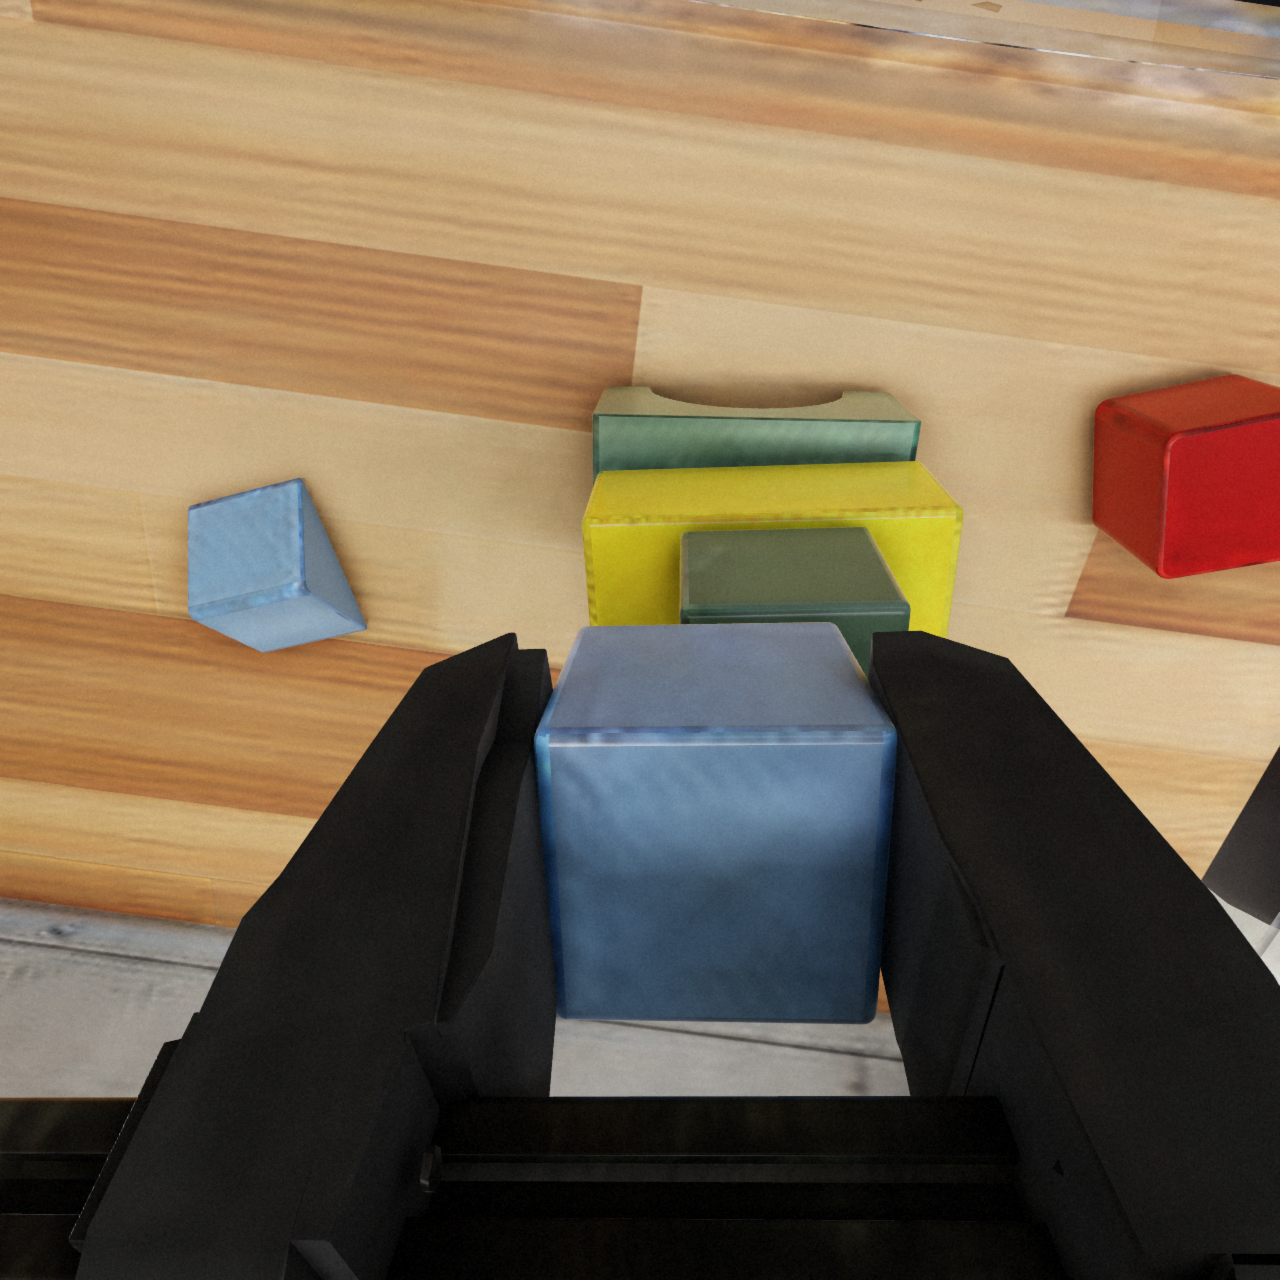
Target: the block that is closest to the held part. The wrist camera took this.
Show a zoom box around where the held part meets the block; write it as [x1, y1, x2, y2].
[410, 310, 1140, 1040]
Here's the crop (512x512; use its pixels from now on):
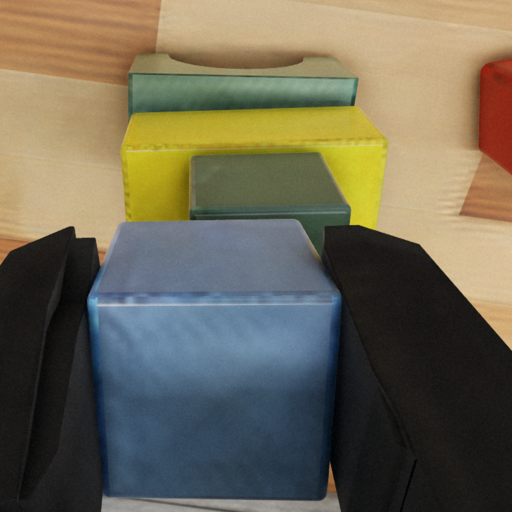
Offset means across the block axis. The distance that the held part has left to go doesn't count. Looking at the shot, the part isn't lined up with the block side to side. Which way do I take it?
Right
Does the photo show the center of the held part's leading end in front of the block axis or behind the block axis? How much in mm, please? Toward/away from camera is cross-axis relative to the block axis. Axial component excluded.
in front, 5.8 mm
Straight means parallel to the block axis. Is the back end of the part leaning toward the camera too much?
Yes
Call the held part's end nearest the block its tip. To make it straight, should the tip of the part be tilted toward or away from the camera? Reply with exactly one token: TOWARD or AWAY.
TOWARD
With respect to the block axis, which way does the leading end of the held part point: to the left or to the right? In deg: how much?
left, 1°
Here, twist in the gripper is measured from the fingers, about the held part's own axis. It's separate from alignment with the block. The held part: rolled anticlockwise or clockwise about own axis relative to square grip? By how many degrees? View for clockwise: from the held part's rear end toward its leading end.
clockwise, 2°
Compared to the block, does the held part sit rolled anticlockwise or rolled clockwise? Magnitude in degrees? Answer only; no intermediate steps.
clockwise, 1°
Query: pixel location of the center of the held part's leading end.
[207, 300]
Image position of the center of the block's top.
[267, 278]
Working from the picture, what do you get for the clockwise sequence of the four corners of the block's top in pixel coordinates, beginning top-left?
[188, 209], [354, 205], [339, 340], [192, 341]
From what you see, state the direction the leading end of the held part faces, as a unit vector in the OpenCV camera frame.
[0.05, -0.31, 0.95]
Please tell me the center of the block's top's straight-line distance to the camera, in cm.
11.5 cm
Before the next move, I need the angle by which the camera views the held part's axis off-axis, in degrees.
24°
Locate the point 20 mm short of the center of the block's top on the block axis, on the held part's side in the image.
[281, 343]
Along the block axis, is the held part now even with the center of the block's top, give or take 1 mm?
no
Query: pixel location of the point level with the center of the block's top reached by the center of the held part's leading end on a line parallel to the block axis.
[206, 258]
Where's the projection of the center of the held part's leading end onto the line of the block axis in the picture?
[276, 321]
